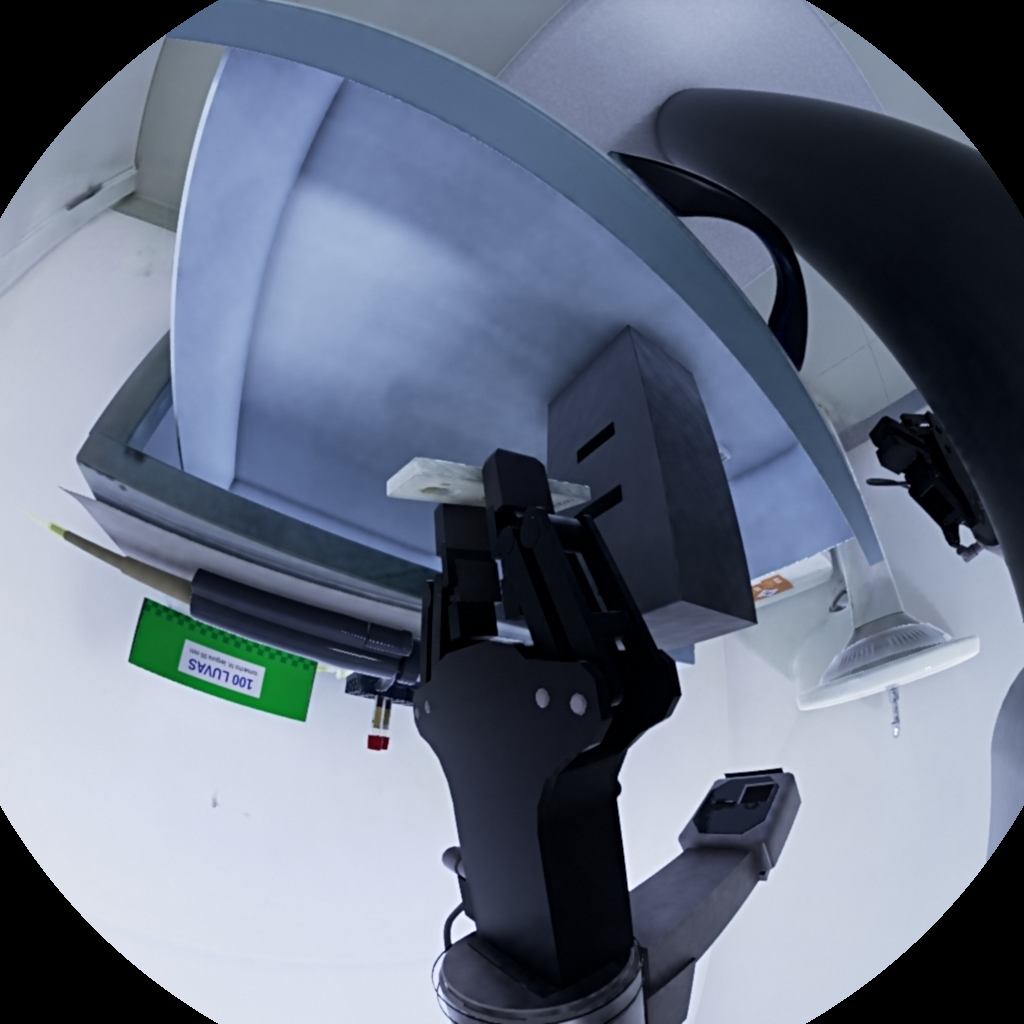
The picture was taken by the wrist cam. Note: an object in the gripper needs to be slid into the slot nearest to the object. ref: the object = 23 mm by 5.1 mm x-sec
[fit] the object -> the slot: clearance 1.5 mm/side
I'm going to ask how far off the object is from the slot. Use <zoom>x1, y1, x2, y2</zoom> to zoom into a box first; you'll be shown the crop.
<zoom>350, 290, 740, 680</zoom>
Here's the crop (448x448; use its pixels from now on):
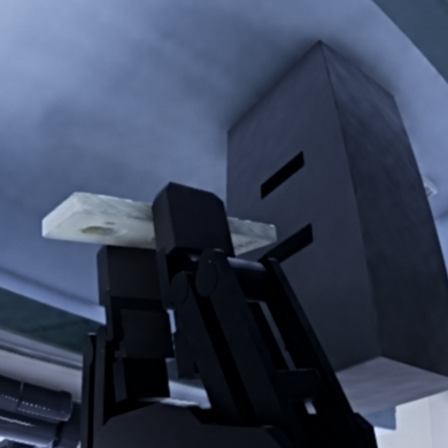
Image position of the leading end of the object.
(252, 242)
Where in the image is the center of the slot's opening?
(286, 248)
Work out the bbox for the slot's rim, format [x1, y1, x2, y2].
[262, 222, 313, 273]
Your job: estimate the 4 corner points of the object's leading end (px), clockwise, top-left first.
(228, 243), (277, 225), (279, 241), (230, 257)
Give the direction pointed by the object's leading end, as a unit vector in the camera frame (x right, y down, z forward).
[0.79, 0.08, 0.60]
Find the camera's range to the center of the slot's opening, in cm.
16.4 cm
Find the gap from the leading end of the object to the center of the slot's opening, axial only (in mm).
14.2
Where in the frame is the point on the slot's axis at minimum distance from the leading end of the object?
(254, 234)
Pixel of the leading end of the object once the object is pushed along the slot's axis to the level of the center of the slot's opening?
(284, 256)
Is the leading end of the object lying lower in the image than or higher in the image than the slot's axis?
lower
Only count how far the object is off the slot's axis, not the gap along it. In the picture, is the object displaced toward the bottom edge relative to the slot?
Yes
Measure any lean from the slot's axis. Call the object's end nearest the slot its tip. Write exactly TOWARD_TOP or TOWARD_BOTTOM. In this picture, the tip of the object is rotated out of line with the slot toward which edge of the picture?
TOWARD_TOP
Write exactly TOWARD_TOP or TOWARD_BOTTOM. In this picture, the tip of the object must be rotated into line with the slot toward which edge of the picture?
TOWARD_BOTTOM
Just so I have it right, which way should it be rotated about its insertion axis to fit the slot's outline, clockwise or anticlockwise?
Anticlockwise
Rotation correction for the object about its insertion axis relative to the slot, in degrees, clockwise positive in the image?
-11
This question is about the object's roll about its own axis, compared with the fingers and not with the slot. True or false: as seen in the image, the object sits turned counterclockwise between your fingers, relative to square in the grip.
False
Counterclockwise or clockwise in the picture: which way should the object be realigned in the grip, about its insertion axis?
counterclockwise
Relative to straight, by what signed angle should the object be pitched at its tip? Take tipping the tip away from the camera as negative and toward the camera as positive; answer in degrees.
+15°
